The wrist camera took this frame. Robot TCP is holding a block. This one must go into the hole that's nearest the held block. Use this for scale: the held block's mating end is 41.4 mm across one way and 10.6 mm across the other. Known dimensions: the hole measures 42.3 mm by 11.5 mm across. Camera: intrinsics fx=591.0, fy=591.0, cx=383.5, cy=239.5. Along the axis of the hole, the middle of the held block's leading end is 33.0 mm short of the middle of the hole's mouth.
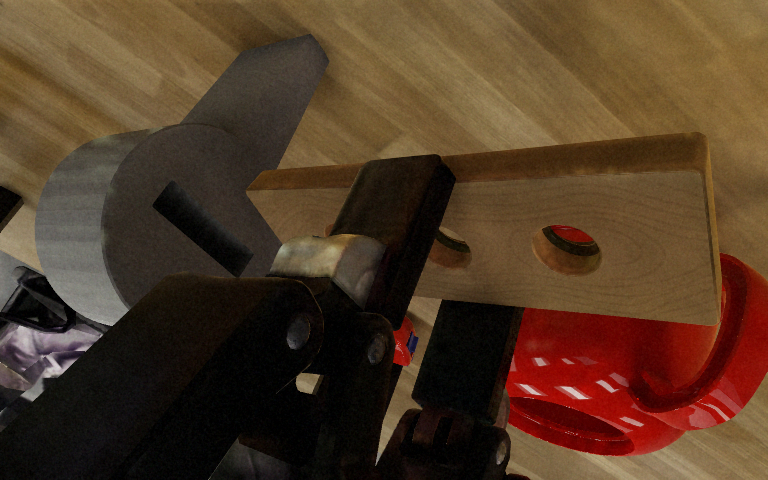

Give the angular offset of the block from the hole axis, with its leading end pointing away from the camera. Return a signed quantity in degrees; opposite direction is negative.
1
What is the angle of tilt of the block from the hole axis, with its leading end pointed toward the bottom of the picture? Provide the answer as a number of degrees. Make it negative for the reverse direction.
0
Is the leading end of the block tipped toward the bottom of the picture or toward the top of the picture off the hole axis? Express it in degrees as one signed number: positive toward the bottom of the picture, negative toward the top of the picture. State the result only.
0
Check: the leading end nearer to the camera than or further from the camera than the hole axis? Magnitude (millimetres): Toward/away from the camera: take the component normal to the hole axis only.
Further, 4.1 mm
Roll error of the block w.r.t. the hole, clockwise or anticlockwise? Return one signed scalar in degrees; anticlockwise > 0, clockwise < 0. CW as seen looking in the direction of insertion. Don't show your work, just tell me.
-9
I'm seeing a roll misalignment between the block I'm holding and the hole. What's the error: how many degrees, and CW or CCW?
9° CW
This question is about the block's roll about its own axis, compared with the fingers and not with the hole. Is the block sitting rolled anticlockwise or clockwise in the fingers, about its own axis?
Clockwise
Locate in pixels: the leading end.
(286, 231)
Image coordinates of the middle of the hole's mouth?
(207, 231)
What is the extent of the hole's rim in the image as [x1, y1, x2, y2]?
[151, 177, 254, 280]
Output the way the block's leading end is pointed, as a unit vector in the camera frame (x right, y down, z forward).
[-0.80, -0.02, 0.60]
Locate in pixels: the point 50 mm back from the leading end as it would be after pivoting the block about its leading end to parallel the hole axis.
(424, 234)
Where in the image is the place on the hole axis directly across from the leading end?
(276, 233)
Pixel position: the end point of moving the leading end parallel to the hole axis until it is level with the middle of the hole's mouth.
(217, 230)
